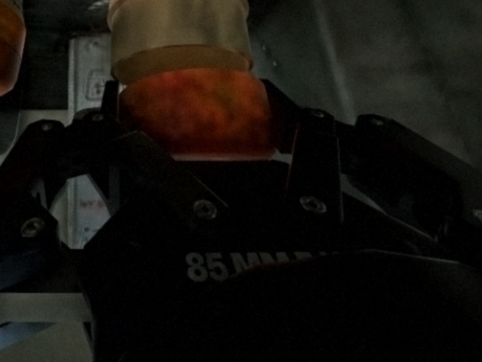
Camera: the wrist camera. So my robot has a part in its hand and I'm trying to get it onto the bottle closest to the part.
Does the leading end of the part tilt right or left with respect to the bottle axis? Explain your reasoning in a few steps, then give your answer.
Leading end at x=188, y=98
20 mm back along its center line: x=192, y=137
If it were straight, that would be at x=191, y=137
The difference has a component of 1.1 px right
At about 2.03 px/mm, that's 1.1 / 2.03 = 0.5 mm
Its back end leans asin(0.5 / 20) = 1° that way, so its leading end points left
Answer: left
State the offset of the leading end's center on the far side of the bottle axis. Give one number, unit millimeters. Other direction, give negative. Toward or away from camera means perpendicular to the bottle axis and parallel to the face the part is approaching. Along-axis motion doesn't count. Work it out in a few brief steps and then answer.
Leading end at x=188, y=98, bottle at x=179, y=73
Gap along the axis ≈ 9.6 mm
Pushed straight on, it lands at x=187, y=81
Its miss has a component of 8.5 px farther from the camera
Scale that way ≈ 0.6 px/mm
Offset = 8.5 / 0.6 = 14.2 mm
Answer: 14.2
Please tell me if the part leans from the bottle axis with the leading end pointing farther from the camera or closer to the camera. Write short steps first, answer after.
If it were straight, the part would be seen about 76° from end-on
It's seen about 70° from end-on
Its back end leans 76 - 70 = 6° closer to the camera, so its leading end points farther from the camera
Answer: farther
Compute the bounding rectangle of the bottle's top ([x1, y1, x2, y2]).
[110, 44, 252, 92]
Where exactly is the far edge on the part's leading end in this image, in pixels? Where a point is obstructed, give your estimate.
x=189, y=118
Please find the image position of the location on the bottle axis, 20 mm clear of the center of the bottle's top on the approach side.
x=182, y=113
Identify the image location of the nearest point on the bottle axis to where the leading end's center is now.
x=180, y=92
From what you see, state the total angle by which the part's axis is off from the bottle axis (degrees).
6°
